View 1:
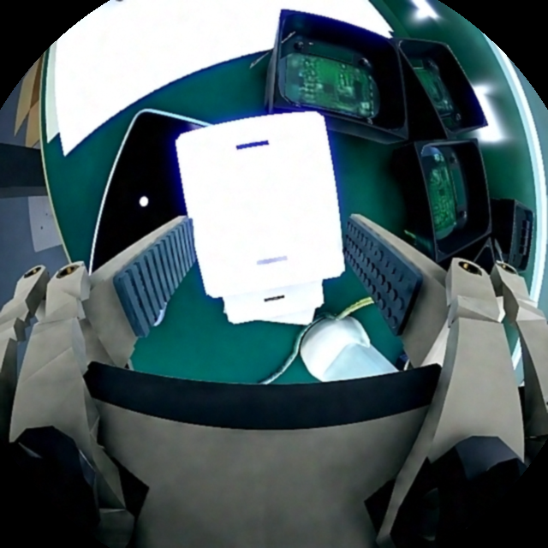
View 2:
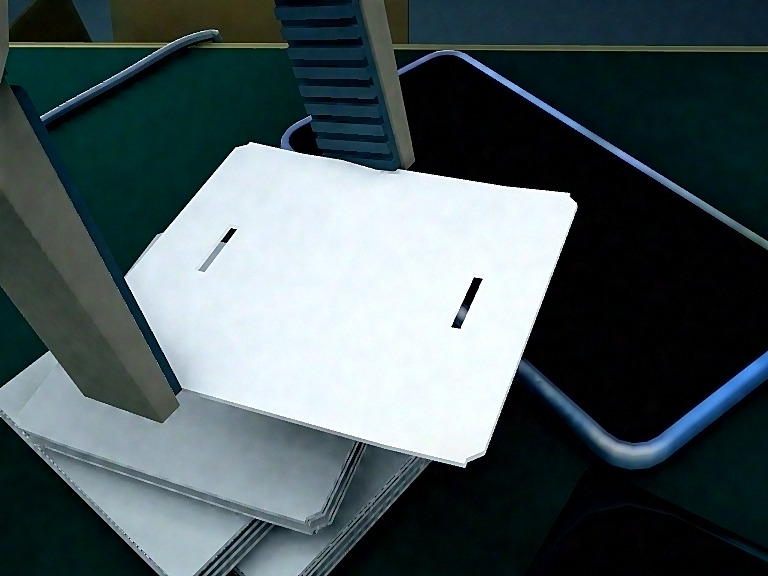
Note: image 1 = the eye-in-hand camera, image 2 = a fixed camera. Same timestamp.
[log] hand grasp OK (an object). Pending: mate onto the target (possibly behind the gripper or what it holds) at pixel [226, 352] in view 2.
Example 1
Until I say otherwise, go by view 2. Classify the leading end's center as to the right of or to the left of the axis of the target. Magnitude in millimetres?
Right, 26.6 mm
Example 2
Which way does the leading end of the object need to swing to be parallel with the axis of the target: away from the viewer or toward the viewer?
Away
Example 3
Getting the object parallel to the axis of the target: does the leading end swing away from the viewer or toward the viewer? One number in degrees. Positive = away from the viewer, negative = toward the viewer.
+2.7
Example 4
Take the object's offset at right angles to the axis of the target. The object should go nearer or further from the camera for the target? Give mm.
Further, 23.0 mm.
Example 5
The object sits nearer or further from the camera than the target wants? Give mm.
Nearer, 23.0 mm.
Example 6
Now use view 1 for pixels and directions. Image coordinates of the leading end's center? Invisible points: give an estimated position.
x=262, y=202
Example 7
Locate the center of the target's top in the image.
x=268, y=261
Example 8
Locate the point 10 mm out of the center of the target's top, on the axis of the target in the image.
x=269, y=265
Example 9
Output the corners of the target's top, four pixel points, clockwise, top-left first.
x=202, y=209, x=311, y=190, x=324, y=306, x=229, y=324
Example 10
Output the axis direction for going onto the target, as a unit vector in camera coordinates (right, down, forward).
[-0.12, -0.29, 0.95]
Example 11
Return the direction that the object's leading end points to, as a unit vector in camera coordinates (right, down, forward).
[-0.06, -0.30, 0.95]
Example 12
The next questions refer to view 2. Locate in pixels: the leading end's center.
x=336, y=277
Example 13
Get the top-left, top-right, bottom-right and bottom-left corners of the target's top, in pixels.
x=162, y=226, x=431, y=283, x=315, y=527, x=8, y=426
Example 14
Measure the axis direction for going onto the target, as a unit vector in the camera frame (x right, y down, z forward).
[0.12, 0.67, 0.74]
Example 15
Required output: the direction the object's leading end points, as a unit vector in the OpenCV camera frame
[0.10, 0.71, 0.70]
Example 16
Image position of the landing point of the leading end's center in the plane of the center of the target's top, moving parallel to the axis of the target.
x=363, y=388
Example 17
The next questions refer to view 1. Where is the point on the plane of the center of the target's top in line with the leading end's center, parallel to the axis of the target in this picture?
x=258, y=204
